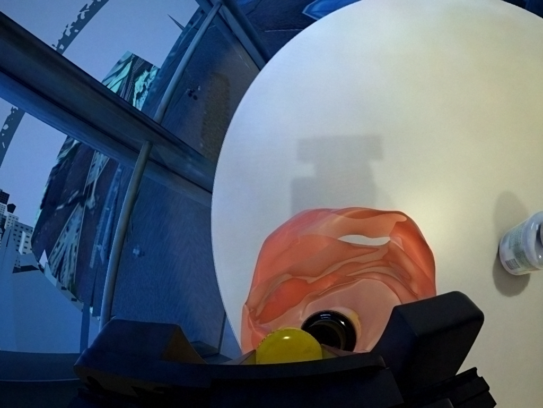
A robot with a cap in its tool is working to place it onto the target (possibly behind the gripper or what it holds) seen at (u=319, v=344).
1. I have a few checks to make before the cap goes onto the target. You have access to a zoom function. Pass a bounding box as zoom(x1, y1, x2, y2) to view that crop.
zoom(260, 288, 380, 408)
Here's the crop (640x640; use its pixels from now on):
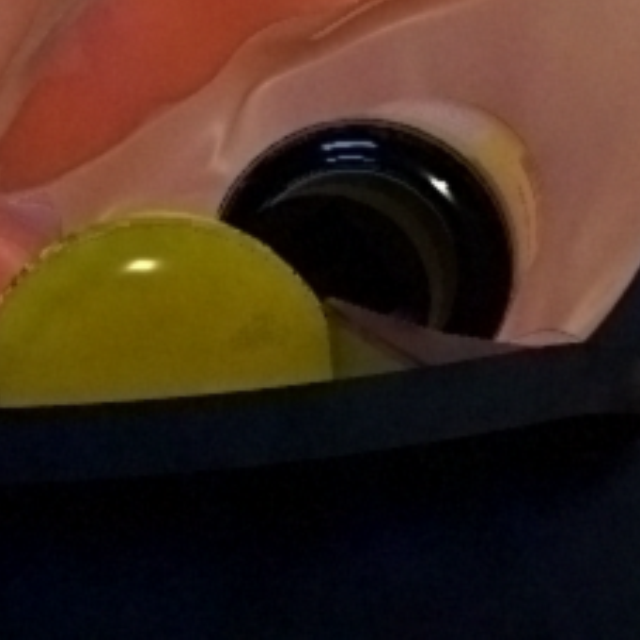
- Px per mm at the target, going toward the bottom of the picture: 6.8
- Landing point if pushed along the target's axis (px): (246,314)
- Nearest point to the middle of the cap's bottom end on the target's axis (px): (243,360)
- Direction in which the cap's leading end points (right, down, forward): [0.05, 0.37, 0.93]
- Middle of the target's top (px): (318,301)

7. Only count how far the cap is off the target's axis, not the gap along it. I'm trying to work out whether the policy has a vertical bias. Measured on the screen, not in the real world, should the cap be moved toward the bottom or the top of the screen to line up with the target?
Top

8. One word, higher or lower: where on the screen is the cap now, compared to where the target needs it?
lower
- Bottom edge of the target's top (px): (318,407)
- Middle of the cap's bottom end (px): (155,373)

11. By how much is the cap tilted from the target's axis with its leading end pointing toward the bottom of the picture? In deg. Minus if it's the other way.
1
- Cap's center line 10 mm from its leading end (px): (156,391)

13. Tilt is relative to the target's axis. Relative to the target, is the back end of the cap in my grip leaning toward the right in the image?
Yes

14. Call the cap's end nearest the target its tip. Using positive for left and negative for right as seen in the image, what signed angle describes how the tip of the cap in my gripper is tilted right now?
21°
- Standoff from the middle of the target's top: 37.7 mm
